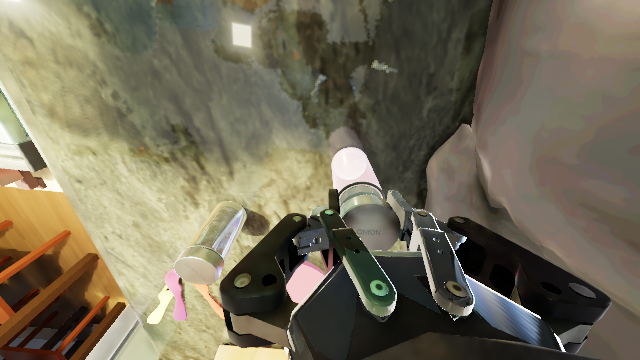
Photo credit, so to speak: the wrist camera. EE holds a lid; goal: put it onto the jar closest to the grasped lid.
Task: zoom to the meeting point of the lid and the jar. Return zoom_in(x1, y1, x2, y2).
zoom_in(310, 160, 420, 270)
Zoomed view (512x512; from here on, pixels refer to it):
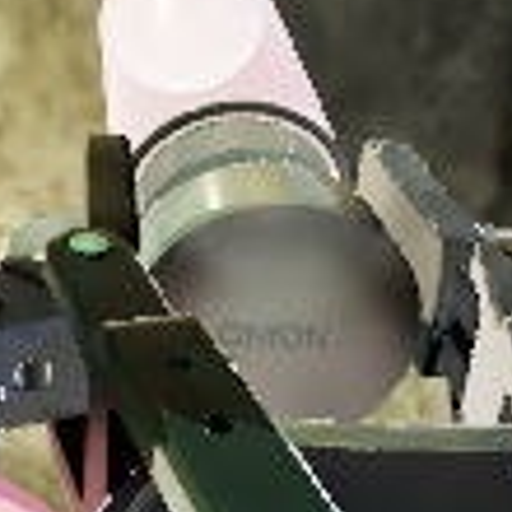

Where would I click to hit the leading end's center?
(255, 286)

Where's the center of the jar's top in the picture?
(242, 236)

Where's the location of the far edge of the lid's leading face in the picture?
(286, 396)

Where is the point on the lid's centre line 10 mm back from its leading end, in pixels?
(268, 323)

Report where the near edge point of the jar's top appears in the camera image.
(219, 151)

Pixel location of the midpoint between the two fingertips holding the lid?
(234, 188)

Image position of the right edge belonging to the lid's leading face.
(394, 251)

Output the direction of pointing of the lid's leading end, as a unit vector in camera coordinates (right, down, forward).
[0.01, -0.35, 0.94]

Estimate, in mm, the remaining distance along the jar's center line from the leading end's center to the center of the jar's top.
18.6 mm

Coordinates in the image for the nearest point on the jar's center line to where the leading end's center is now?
(261, 310)

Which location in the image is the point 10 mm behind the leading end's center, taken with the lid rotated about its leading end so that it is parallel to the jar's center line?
(267, 332)

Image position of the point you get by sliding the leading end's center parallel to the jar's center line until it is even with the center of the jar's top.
(236, 213)

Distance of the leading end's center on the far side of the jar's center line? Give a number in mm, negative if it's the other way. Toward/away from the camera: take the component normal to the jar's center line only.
-5.2

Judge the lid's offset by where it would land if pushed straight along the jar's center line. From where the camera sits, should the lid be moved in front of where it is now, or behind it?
behind

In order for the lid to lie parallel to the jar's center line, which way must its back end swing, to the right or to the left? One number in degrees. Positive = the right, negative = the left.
-2.5

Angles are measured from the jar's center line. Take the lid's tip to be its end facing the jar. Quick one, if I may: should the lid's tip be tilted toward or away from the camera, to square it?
Toward

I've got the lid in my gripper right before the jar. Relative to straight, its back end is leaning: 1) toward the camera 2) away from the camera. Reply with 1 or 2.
1
